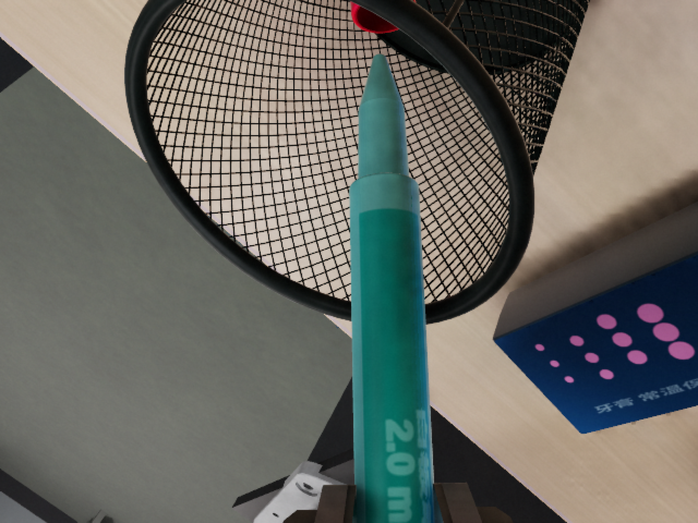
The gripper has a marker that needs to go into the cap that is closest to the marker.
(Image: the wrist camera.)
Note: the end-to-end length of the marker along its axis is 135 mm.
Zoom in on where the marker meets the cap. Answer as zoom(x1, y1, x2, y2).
zoom(260, 0, 470, 210)
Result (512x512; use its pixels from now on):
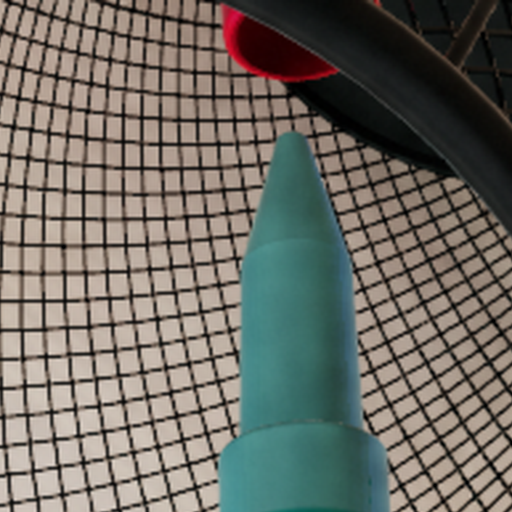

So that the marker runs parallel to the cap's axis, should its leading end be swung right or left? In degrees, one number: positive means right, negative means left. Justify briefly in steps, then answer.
Leading end at [291, 137]
30 mm back along its center line: [300, 406]
If it were straight, that would be at [322, 403]
The difference has a component of 21.7 px left
At about 10.47 px/mm, that's 21.7 / 10.47 = 2.1 mm
Its tail end leans asin(2.1 / 30) = 4° that way, so its leading end points right
So: -4
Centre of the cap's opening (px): [302, 34]
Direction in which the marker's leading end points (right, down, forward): [-0.02, -0.95, 0.32]
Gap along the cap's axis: 12.4 mm
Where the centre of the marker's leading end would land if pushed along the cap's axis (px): [280, 36]
